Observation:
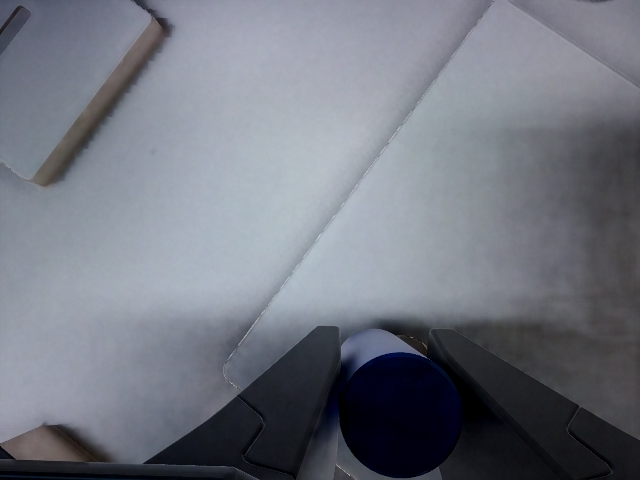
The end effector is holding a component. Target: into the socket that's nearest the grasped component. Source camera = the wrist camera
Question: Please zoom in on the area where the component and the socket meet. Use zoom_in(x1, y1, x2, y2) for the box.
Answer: zoom_in(270, 270, 480, 480)
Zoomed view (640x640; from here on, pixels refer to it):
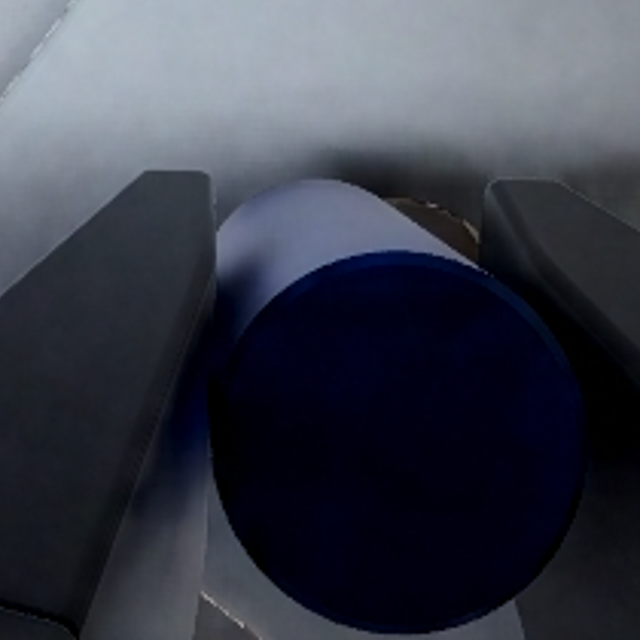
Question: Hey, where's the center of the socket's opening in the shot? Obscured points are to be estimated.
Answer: [395, 320]
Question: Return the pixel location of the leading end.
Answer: [315, 295]
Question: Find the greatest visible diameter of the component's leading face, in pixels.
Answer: 236 px
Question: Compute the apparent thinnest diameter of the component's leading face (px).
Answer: 231 px
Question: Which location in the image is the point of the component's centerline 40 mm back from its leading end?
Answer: [373, 398]
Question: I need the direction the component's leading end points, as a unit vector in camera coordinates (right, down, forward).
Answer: [0.02, 0.08, 1.00]
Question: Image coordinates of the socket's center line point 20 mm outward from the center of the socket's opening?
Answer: [418, 368]
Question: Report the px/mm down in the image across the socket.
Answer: 14.4
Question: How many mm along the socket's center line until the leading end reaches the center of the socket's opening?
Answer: Can't tell exactly when looking along the axis: about 0 to 9 mm. A look from the side would help.
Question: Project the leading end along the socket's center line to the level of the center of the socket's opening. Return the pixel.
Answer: [314, 291]
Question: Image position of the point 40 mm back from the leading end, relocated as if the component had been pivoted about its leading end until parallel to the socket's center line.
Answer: [336, 401]
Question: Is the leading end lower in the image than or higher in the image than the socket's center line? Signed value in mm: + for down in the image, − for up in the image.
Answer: -2.0
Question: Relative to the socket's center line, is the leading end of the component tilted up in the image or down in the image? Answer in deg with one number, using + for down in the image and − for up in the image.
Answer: 0
